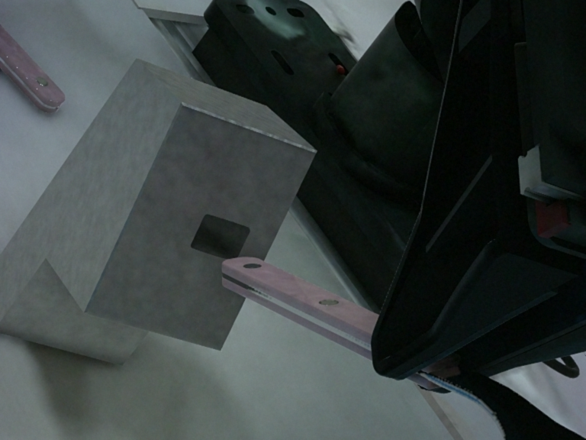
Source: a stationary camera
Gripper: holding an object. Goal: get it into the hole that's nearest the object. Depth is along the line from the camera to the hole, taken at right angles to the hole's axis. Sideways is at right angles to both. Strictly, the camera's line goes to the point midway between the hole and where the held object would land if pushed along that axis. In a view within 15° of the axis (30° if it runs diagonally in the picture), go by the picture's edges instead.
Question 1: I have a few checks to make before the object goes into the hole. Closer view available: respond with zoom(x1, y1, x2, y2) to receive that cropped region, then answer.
zoom(110, 160, 340, 390)
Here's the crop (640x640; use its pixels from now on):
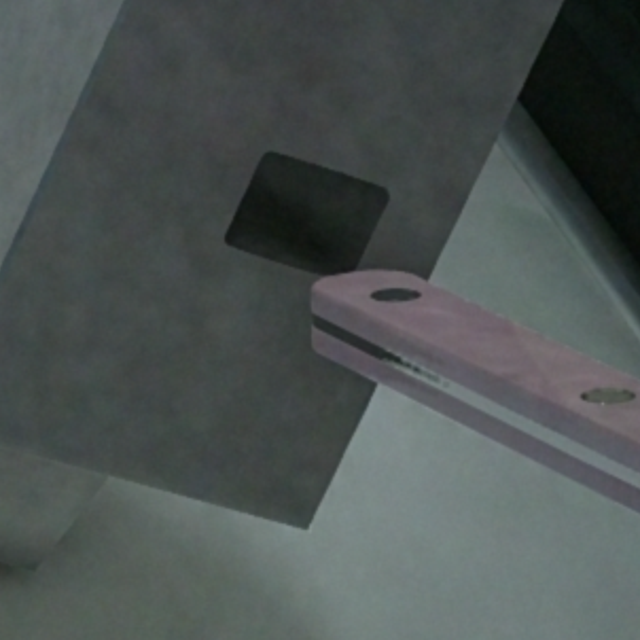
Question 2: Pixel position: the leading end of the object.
(345, 303)
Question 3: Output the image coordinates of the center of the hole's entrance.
(307, 217)
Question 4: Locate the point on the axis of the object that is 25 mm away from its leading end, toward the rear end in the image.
(454, 357)
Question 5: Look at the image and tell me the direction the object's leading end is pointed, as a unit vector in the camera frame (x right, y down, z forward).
[-0.48, -0.20, 0.85]
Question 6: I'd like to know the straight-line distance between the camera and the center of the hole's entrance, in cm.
55.4 cm
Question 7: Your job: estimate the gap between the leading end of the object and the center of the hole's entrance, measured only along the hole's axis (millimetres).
15.9
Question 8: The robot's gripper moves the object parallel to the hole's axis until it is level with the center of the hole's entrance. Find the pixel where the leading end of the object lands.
(292, 244)
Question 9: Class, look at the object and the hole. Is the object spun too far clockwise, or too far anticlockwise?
anticlockwise
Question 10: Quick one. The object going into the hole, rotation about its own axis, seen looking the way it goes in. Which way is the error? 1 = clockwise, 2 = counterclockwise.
2
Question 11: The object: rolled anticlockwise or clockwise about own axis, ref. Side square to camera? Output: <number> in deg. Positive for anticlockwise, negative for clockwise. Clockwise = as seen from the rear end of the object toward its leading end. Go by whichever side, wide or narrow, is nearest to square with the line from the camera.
+31
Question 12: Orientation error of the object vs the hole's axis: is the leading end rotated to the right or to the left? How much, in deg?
11° left
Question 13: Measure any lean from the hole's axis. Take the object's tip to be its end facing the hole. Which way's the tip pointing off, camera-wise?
Away from the camera.
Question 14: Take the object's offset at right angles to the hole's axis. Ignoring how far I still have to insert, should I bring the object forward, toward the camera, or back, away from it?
I should bring it forward.
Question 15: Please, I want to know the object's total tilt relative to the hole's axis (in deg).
12
